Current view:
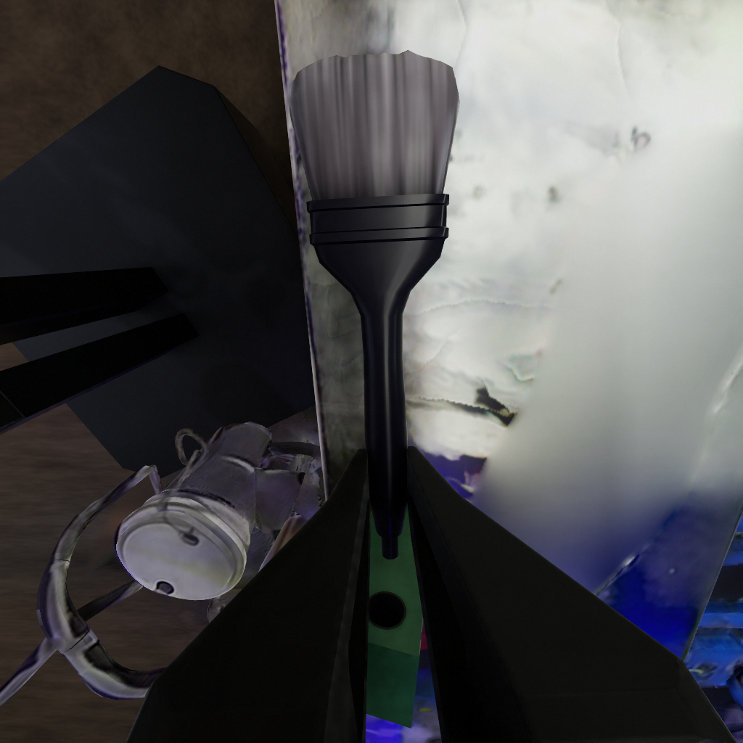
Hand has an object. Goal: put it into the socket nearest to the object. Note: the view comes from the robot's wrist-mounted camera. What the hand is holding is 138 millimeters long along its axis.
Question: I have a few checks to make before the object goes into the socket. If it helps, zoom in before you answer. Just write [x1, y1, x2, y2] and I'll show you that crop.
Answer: [310, 450, 570, 710]
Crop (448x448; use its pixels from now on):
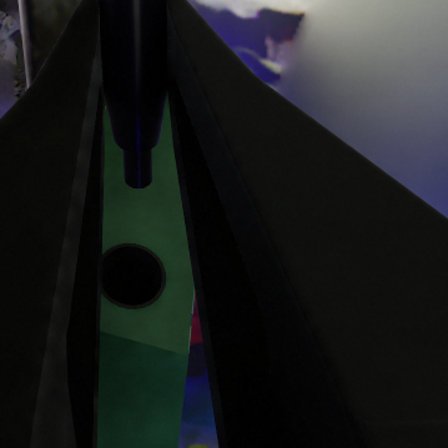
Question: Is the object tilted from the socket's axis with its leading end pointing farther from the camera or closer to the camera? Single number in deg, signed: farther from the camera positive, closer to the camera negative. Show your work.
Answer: Leading end at [138, 177]
30 mm back along its center line: [133, 43]
If it were straight, that would be at [147, 48]
The difference has a component of 4.2 px farther from the camera
At about 3.42 px/mm, that's 4.2 / 3.42 = 1.2 mm
Its back end leans asin(1.2 / 30) = 2° that way, so its leading end points closer to the camera
So: -2
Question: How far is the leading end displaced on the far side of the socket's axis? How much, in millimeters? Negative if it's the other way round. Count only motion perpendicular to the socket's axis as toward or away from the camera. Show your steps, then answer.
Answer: Leading end at [138, 177], socket at [130, 274]
Gap along the axis ≈ 27.0 mm
Pushed straight in, it lands at [131, 275]
Its miss has a component of 1.0 px closer to the camera
Scale that way ≈ 4.64 px/mm
Offset = 1.0 / 4.64 = 0.2 mm
So: -0.2
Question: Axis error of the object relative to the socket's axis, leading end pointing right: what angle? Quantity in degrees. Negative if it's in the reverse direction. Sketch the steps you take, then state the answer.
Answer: Leading end at [138, 177]
30 mm back along its center line: [133, 43]
If it were straight, that would be at [147, 48]
The difference has a component of 14.0 px left
At about 5.56 px/mm, that's 14.0 / 5.56 = 2.5 mm
Its back end leans asin(2.5 / 30) = 5° that way, so its leading end points right
So: 5
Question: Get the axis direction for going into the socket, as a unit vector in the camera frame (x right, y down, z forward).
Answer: [-0.03, 0.94, 0.33]
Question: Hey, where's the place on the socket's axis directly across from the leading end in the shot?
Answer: [137, 176]
